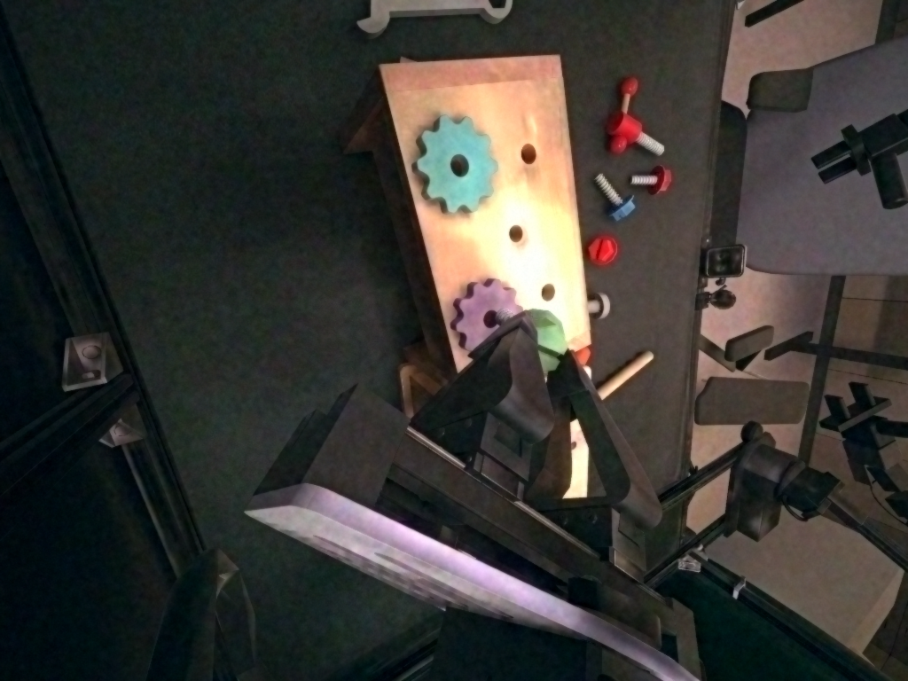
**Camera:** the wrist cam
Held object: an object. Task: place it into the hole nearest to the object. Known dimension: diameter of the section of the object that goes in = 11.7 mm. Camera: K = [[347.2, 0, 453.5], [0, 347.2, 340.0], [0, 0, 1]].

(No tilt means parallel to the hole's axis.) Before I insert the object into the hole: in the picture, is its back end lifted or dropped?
Dropped

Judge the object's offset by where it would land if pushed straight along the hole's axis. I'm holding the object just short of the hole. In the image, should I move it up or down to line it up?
down

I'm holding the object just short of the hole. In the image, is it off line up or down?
up

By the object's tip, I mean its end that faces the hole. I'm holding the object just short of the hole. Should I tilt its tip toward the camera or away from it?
Toward the camera.

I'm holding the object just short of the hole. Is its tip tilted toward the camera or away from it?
Away from the camera.
